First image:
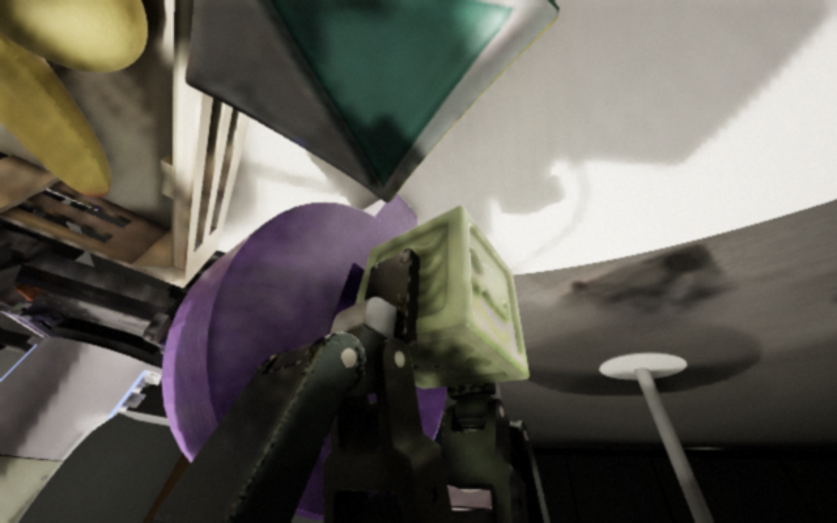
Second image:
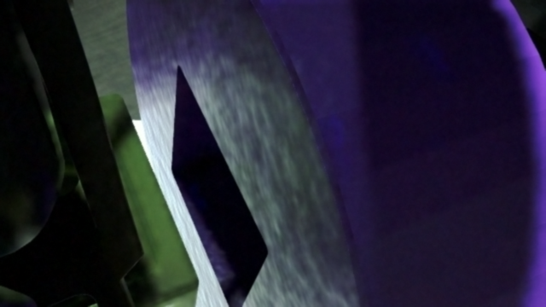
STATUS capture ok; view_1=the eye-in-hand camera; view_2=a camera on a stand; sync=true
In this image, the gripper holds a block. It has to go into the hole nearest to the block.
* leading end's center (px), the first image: (395, 318)
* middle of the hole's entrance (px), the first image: (376, 329)
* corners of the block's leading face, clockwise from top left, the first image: (369, 248), (429, 297), (422, 389), (339, 352)
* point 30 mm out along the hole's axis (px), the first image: (421, 318)
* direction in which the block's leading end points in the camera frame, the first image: [-0.80, 0.32, 0.51]
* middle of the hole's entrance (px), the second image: (208, 201)
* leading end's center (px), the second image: (158, 229)
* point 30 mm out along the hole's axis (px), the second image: (98, 238)
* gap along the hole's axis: 14.7 mm
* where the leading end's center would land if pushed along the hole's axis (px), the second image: (210, 211)
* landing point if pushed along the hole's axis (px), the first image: (374, 323)
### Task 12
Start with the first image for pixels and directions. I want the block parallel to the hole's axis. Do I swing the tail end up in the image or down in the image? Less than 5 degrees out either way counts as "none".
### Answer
none
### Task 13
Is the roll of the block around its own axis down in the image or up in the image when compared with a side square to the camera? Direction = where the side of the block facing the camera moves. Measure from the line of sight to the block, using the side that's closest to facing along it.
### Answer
up
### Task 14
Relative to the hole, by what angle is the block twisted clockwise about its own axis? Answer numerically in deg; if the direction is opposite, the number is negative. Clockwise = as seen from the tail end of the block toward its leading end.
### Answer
-2.0
